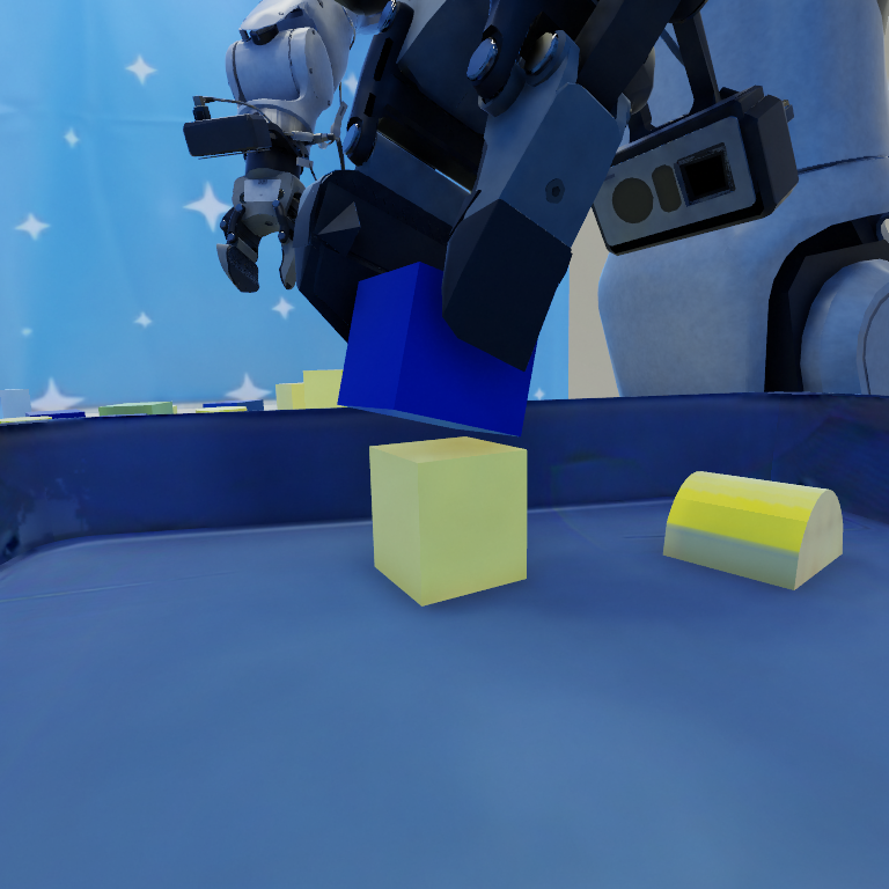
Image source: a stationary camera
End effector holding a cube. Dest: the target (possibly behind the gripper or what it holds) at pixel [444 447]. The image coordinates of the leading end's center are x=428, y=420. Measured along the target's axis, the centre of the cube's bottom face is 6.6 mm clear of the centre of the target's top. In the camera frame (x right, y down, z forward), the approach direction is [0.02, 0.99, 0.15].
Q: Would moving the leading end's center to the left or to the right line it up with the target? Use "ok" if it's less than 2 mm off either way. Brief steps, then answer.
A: Leading end at x=428, y=420, target at x=444, y=447
Gap along the axis ≈ 6.6 mm
Pushed straight on, it lands at x=429, y=448
Its miss has a component of 15.5 px to the left
Scale that way ≈ 4.17 px/mm
Offset = 15.5 / 4.17 = 3.7 mm
Final answer: Right
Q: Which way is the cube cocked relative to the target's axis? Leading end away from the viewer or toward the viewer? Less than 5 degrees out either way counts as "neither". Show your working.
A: If it were straight, the cube would be seen about 84° from end-on
It's seen about 93° from end-on
Its rear end leans 93 - 84 = 9° away from the viewer, so its leading end points toward the viewer
Final answer: Toward
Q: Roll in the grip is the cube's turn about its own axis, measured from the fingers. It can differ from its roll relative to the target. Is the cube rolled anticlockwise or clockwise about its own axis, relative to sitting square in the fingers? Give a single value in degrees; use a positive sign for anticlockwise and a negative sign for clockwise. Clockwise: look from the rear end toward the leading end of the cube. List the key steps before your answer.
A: Across its leading end, its midline runs from x=362, y=407 to x=484, y=432
Square in the fingers, that would run from x=362, y=407 to x=484, y=432
So it's rolled about 0°
Final answer: 0
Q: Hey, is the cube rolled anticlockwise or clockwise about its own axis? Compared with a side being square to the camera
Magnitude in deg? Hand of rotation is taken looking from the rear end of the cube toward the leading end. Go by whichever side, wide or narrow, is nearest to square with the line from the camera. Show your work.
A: Across its leading end, its midline runs from x=362, y=407 to x=484, y=432
Square to the camera, that would run from x=354, y=407 to x=501, y=433
So it's rolled about 34° anticlockwise
Final answer: Anticlockwise, 34 degrees
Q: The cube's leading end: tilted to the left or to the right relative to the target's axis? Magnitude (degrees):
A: Left, 12 degrees
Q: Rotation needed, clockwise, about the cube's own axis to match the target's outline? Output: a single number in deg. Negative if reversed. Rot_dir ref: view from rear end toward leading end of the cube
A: 6
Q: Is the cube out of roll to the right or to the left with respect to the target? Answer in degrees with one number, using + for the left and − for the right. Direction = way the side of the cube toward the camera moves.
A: -6
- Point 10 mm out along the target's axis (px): x=443, y=405
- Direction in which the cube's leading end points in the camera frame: [-0.17, 0.98, -0.01]
